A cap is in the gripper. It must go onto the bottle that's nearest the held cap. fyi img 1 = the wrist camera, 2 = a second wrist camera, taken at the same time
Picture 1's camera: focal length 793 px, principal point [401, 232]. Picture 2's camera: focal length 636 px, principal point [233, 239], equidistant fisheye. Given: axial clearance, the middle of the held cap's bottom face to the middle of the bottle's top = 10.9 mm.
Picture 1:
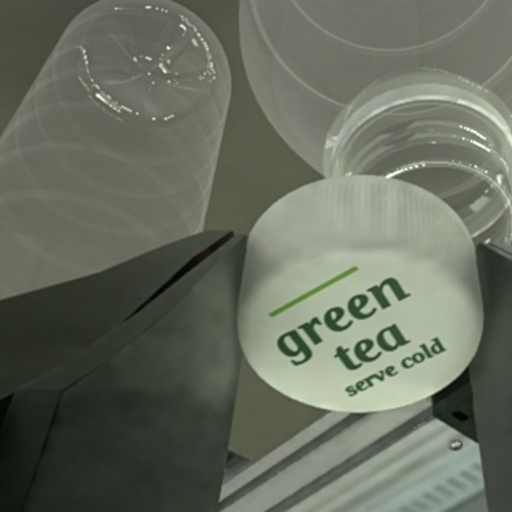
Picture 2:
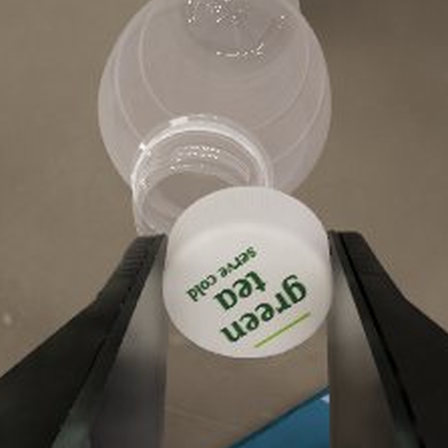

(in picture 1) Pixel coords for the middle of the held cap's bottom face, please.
[360, 269]
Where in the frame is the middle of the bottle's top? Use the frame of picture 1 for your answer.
[432, 229]
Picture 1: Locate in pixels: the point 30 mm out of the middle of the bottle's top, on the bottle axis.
[456, 393]
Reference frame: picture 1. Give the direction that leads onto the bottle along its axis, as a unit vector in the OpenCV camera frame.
[-0.06, -0.64, 0.77]
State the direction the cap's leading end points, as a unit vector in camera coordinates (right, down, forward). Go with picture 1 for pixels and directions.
[-0.05, -0.63, 0.78]
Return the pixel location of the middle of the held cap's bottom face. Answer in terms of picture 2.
[248, 257]
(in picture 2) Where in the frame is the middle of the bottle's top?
[194, 219]
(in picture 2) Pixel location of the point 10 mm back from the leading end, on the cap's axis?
[247, 290]
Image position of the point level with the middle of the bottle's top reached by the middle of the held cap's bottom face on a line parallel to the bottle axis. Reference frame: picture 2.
[248, 226]
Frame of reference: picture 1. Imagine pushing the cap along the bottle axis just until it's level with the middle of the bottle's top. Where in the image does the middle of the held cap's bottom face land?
[358, 217]
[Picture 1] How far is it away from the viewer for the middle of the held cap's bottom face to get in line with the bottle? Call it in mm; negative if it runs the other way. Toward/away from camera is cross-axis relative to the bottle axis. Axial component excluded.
3.3
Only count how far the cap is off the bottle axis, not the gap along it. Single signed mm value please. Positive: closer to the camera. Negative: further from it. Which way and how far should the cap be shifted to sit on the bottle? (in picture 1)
-3.3
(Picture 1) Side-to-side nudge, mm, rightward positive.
10.4 mm
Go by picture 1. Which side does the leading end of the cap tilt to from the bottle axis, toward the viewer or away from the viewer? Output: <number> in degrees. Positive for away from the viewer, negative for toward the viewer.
1
